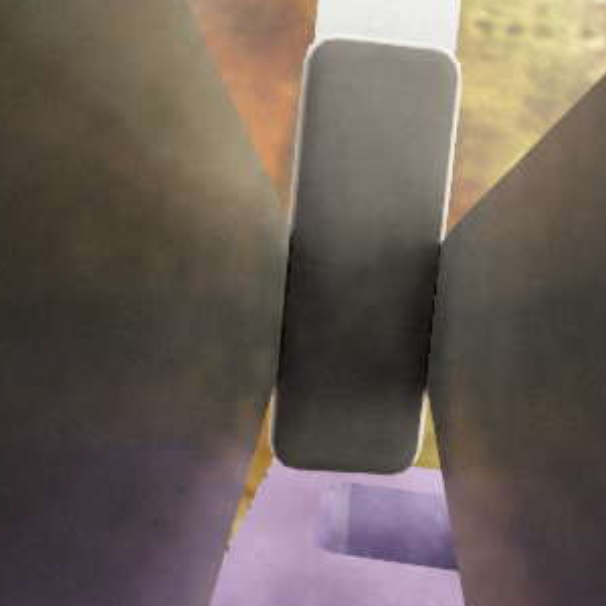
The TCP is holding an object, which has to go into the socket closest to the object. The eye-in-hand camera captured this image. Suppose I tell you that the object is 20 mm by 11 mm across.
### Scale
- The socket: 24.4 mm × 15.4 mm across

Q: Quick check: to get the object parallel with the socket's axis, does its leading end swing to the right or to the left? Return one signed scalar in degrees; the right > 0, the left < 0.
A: 1
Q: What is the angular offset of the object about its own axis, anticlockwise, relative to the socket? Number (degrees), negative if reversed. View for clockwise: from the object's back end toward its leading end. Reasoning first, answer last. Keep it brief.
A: Across its leading end, its midline runs from (275, 456) to (409, 464)
Matched to the socket, that would run from (277, 451) to (409, 470)
So it's rolled about 10° anticlockwise
Answer: 10
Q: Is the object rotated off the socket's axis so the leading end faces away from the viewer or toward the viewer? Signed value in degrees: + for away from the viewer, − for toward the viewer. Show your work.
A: If it were straight, the object would be seen about 60° from end-on
It's seen about 62° from end-on
Its back end leans 62 - 60 = 2° away from the viewer, so its leading end points toward the viewer
Answer: -2
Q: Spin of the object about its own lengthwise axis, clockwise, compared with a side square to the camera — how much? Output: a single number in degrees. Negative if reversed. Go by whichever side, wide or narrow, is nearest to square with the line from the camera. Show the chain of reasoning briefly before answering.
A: Across its leading end, its midline runs from (275, 456) to (409, 464)
Square to the camera, that would run from (275, 455) to (409, 466)
So it's rolled about 3° anticlockwise
Answer: -3
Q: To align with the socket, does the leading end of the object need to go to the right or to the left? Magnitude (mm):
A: 9.0 mm right
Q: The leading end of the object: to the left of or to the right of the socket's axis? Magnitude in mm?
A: 9.0 mm left
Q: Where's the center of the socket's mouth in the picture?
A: (404, 523)
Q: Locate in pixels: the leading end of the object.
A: (342, 460)
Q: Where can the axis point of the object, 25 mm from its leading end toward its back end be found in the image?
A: (361, 277)
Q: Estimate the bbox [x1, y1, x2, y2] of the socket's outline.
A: [310, 483, 495, 571]
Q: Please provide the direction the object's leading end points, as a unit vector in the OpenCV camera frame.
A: [-0.10, 0.99, 0.06]
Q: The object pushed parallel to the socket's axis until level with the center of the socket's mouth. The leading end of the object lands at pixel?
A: (338, 519)
